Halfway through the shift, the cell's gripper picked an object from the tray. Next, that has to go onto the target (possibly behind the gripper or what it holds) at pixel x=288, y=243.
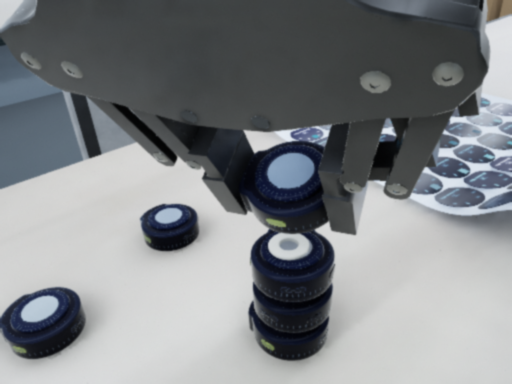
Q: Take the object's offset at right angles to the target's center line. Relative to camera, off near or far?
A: Near
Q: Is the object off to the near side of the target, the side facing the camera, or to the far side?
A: near
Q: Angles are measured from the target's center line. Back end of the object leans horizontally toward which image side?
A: Left
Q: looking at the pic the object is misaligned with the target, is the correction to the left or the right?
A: to the left
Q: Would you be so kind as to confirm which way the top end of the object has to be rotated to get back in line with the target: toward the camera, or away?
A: Away
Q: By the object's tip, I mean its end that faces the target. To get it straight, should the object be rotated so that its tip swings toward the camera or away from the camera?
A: Toward the camera
